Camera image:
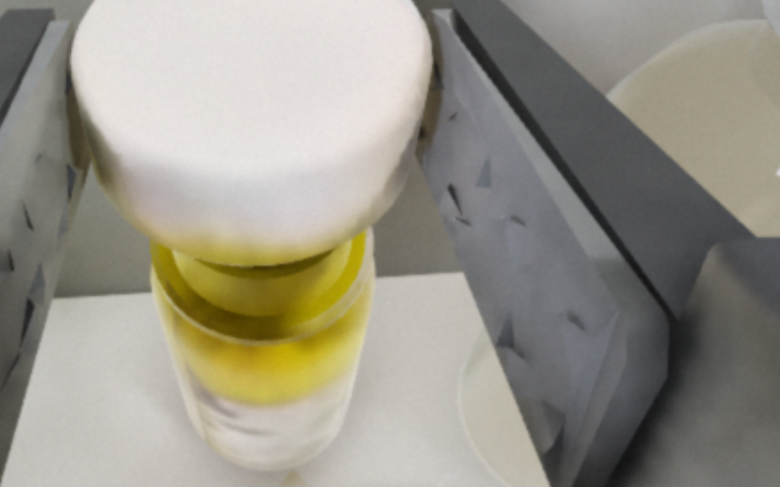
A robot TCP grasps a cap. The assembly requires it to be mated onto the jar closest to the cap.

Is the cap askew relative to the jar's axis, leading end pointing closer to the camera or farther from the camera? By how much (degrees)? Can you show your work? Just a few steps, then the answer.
Leading end at (250, 134)
10 mm back along its center line: (249, 61)
If it were straight, that would be at (247, 64)
The difference has a component of 3.2 px farther from the camera
At about 8.05 px/mm, that's 3.2 / 8.05 = 0.4 mm
Its top leans asin(0.4 / 10) = 2° that way, so its leading end points closer to the camera
=> 2 degrees closer

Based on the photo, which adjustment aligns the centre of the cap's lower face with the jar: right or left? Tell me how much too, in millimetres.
0.6 mm right

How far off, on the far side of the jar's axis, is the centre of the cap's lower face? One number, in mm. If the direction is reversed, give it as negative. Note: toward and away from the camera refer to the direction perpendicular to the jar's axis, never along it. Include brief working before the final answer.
Leading end at (250, 134), jar at (258, 191)
Gap along the axis ≈ 23.7 mm
Pushed straight on, it lands at (256, 253)
Its miss has a component of 61.9 px closer to the camera
Scale that way ≈ 6.62 px/mm
Offset = 61.9 / 6.62 = 9.4 mm
=> -9.4
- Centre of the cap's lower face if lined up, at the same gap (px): (254, 67)
